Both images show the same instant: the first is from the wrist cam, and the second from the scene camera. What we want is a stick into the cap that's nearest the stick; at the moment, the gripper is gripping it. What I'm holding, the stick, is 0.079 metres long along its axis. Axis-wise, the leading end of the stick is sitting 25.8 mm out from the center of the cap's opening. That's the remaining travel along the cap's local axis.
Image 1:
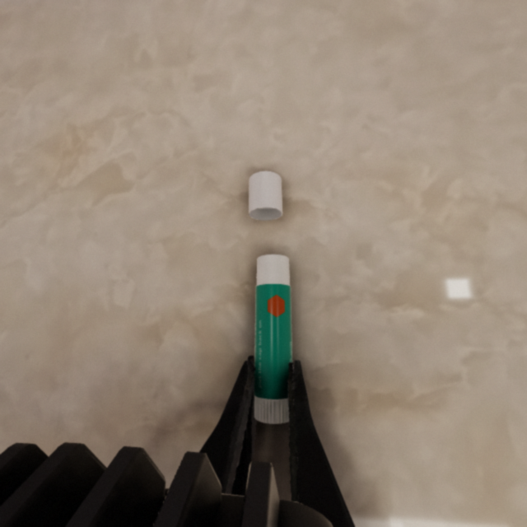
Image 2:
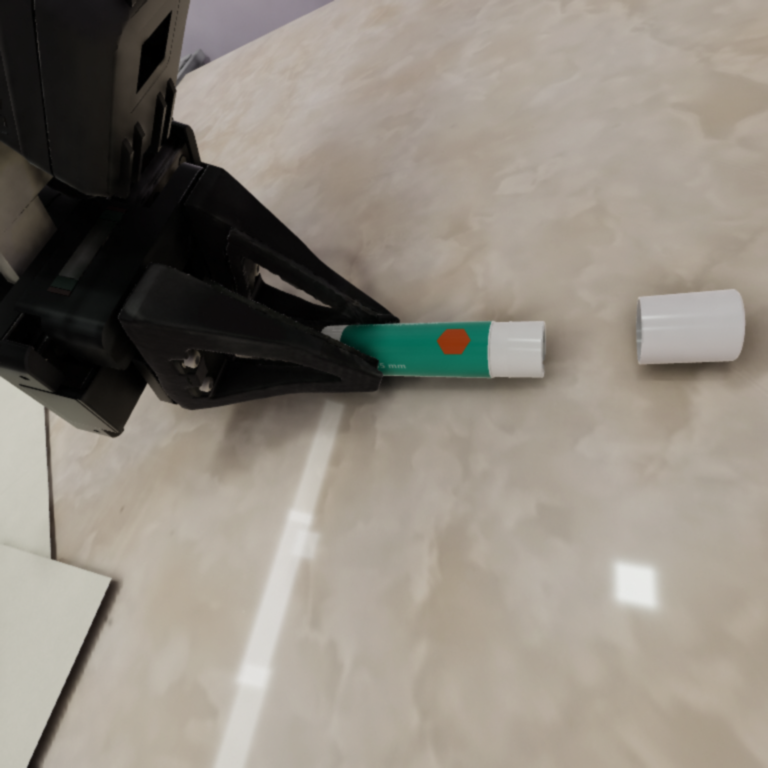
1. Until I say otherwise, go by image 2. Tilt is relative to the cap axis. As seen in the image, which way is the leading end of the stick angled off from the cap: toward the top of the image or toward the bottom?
bottom
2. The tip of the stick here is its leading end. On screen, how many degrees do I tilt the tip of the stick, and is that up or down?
3°, up
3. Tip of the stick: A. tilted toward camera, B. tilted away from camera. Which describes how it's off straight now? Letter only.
B
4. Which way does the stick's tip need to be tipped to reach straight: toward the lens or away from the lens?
Toward the lens, by 3°.
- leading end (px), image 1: (273, 258)
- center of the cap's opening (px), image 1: (265, 214)
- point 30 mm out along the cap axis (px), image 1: (266, 265)
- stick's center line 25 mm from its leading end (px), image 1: (273, 303)
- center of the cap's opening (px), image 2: (638, 330)
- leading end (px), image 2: (544, 349)
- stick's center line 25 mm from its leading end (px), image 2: (465, 349)
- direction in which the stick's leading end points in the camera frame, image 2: [0.92, 0.03, -0.40]
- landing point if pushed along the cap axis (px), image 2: (639, 345)
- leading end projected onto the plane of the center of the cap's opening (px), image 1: (272, 215)
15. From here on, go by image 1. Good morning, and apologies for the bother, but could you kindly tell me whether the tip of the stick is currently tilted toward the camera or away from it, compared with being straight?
Away
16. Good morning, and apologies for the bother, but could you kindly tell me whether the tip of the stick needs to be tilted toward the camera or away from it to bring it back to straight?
Toward
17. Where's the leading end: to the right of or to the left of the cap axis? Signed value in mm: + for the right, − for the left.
3.7
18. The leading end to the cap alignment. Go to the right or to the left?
left
